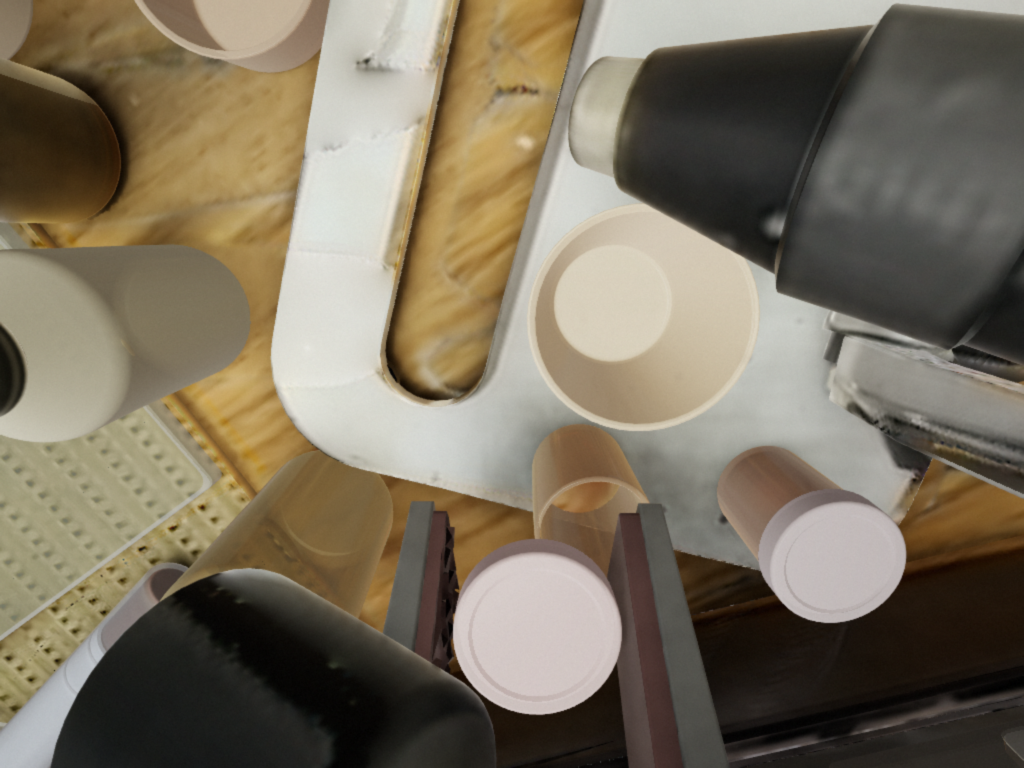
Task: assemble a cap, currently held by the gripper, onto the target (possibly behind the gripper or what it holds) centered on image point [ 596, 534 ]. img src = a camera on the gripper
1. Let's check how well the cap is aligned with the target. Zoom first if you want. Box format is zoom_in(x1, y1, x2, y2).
zoom_in(360, 360, 740, 740)
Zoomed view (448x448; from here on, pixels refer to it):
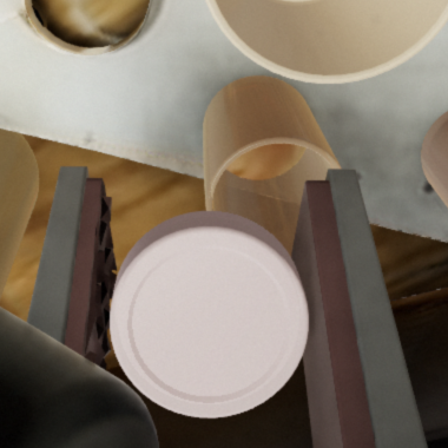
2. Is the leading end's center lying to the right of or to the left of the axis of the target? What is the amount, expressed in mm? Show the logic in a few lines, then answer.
Leading end at (207, 302), target at (278, 205)
Gap along the axis ≈ 17.5 mm
Pushed straight on, it lands at (202, 228)
Its miss has a component of 78.8 px left
Scale that way ≈ 6.77 px/mm
Offset = 78.8 / 6.77 = 11.6 mm
Final answer: 11.6 mm left
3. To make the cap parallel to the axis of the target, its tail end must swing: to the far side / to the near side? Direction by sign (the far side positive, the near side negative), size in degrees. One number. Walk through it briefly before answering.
If it were straight, the cap would be seen about 36° from end-on
It's seen about 26° from end-on
Its tail end leans 36 - 26 = 10° to the near side, so its leading end points to the far side
Final answer: 10
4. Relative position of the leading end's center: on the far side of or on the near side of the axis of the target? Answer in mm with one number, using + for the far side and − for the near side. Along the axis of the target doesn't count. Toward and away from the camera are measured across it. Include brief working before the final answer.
Leading end at (207, 302), target at (278, 205)
Gap along the axis ≈ 17.5 mm
Pushed straight on, it lands at (202, 228)
Its miss has a component of 10.3 px to the far side
Scale that way ≈ 6.1 px/mm
Offset = 10.3 / 6.1 = 1.7 mm
Final answer: 1.7
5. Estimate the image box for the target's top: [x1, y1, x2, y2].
[206, 138, 351, 268]
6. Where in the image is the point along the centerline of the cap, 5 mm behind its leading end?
(208, 322)
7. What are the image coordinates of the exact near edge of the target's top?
(267, 138)
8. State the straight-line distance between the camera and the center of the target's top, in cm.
10.7 cm
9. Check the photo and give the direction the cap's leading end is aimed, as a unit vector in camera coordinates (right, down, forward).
[0.02, -0.08, 1.00]
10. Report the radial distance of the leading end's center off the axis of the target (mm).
11.8
